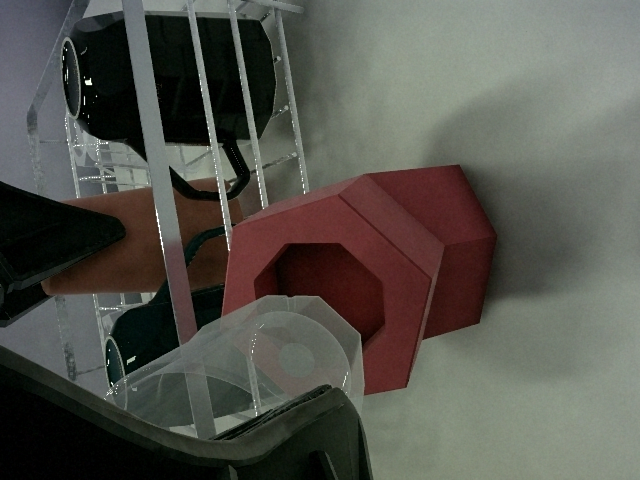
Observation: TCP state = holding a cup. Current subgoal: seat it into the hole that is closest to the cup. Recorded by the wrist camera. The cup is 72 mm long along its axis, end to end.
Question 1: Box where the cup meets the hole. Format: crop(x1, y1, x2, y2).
crop(200, 170, 450, 420)
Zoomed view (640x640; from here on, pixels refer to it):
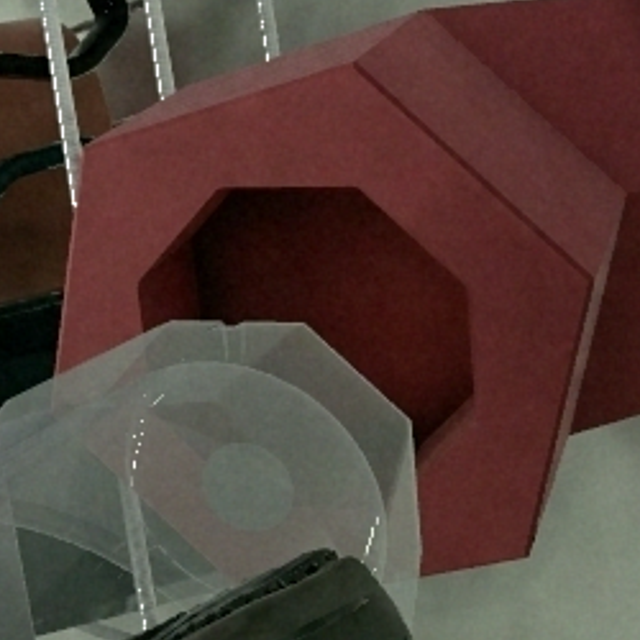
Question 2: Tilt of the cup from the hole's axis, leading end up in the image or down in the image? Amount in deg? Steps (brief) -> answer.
Leading end at (253, 478)
30 mm back along its center line: (172, 591)
If it were straight, that would be at (170, 592)
The difference has a component of 1.8 px up in the image
At about 7.68 px/mm, that's 1.8 / 7.68 = 0.2 mm
Its back end leans asin(0.2 / 30) = 0° that way
Final answer: 0°
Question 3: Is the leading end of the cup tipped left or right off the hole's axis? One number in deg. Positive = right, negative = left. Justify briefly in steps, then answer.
Leading end at (253, 478)
30 mm back along its center line: (172, 591)
If it were straight, that would be at (170, 592)
The difference has a component of 2.1 px right
At about 8.18 px/mm, that's 2.1 / 8.18 = 0.3 mm
Its back end leans asin(0.3 / 30) = 1° that way, so its leading end points left
Final answer: -1
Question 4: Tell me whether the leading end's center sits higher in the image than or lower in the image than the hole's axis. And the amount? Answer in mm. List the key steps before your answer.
Leading end at (253, 478), hole at (302, 352)
Gap along the axis ≈ 31.7 mm
Pushed straight in, it lands at (320, 386)
Its miss has a component of 31.8 px down in the image
Scale that way ≈ 6.11 px/mm
Offset = 31.8 / 6.11 = 5.2 mm
Final answer: Lower, 5.2 mm
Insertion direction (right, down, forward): [0.29, -0.27, 0.92]
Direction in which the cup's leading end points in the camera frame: [0.28, -0.26, 0.92]
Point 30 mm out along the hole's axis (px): (237, 434)
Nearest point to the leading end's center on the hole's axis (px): (233, 439)
